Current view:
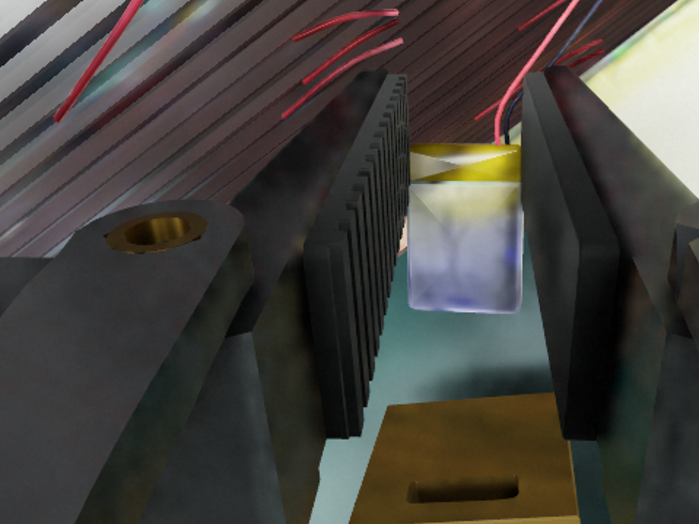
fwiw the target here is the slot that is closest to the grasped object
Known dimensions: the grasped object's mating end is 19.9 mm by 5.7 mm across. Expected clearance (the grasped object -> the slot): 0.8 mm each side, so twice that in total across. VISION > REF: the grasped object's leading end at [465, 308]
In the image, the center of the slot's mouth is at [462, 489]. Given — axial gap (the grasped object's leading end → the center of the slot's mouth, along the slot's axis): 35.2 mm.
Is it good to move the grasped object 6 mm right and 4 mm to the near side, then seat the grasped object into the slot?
Not yet. That move goes the wrong way. Swing the grasped object's back end 8.4 deg left and 3.7 deg to the near side, pivoting on its leading end. Twist it 3.1 deg counterclockwise, as seen from its back end. Shift the grasped object 6 mm left and 4 mm to the near side. Then slide it straight in.

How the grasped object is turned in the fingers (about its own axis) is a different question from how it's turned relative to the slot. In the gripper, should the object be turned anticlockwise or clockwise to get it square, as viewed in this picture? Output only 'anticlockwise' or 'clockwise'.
anticlockwise

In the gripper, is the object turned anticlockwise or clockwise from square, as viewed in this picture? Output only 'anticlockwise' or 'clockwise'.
clockwise
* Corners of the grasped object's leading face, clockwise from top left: [413, 301], [521, 306], [520, 316], [407, 310]
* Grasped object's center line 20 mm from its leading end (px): [464, 197]
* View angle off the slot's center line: 52.4 deg
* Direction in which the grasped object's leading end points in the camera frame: [0.01, 0.97, 0.26]
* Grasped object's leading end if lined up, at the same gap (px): [433, 322]
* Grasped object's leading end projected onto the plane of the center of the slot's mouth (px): [490, 472]
